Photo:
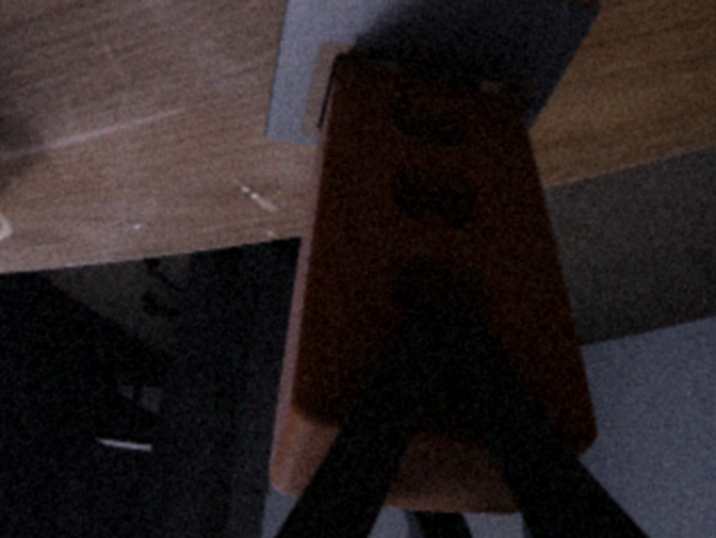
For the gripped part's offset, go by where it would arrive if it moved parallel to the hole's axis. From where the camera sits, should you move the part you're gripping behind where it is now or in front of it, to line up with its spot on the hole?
Behind
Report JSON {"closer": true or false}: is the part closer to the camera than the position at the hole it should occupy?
{"closer": true}
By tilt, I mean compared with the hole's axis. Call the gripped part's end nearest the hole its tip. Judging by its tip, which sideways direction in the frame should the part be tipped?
Right
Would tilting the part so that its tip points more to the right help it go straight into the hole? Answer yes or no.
yes
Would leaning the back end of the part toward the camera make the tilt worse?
Yes
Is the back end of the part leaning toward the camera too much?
Yes
